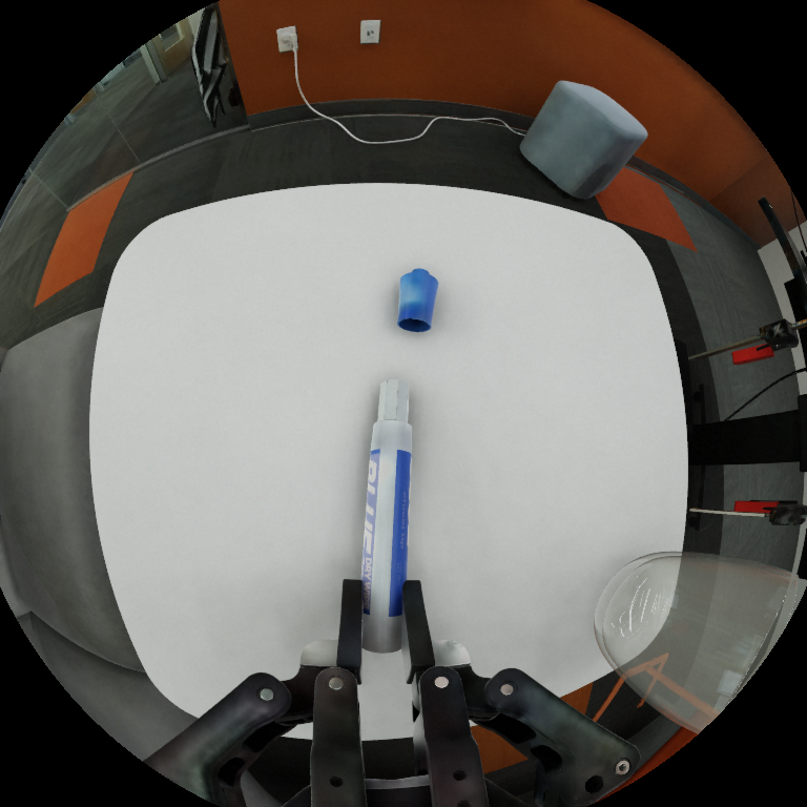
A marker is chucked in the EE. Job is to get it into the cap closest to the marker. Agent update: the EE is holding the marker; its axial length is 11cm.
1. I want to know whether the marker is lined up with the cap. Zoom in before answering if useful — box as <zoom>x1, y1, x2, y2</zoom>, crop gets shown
<zoom>270, 240, 510, 480</zoom>
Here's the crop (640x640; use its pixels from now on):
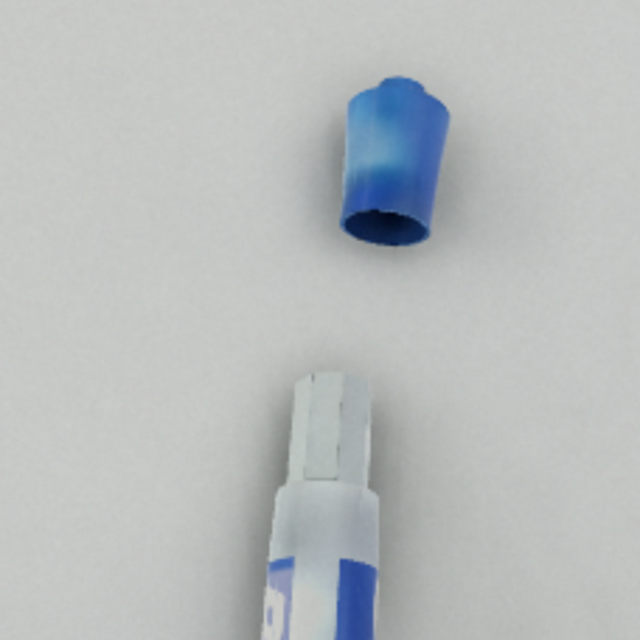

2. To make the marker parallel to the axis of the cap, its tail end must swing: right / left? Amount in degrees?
Left, 3°

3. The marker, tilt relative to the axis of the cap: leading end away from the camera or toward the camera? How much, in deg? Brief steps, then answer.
If it were straight, the marker would be seen about 78° from end-on
It's seen about 64° from end-on
Its tail end leans 78 - 64 = 14° toward the camera, so its leading end points away from the camera
Answer: Away, 14°

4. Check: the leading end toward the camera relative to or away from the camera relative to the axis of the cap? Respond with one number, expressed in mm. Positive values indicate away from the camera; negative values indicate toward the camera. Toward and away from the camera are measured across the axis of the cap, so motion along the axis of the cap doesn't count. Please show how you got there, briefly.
Leading end at (334, 389), cap at (385, 228)
Gap along the axis ≈ 28.4 mm
Pushed straight in, it lands at (354, 232)
Its miss has a component of 7.5 px away from the camera
Scale that way ≈ 2.25 px/mm
Offset = 7.5 / 2.25 = 3.3 mm
Answer: 3.3

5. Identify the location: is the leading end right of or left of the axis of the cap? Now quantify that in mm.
Left, 5.1 mm

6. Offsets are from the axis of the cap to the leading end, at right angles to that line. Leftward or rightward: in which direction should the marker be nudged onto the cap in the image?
Rightward

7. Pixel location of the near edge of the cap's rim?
(387, 211)

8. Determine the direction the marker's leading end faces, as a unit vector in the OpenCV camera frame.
[0.05, -0.92, 0.38]

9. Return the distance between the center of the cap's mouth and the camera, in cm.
14.1 cm
